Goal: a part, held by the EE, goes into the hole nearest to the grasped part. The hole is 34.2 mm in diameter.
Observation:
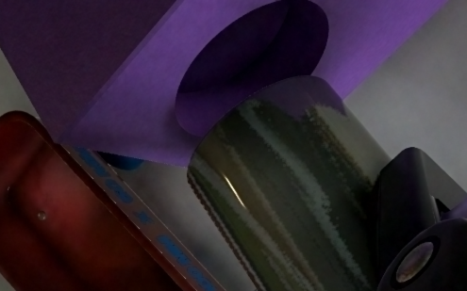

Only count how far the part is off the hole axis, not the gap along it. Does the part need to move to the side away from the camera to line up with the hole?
No

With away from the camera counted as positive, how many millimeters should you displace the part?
-3.5 mm

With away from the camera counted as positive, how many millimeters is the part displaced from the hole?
3.5 mm

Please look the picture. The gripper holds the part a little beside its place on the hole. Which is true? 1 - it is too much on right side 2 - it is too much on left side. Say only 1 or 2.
2

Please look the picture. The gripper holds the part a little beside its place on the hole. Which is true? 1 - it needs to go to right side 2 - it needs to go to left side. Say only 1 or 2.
1

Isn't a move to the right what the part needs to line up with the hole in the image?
Yes
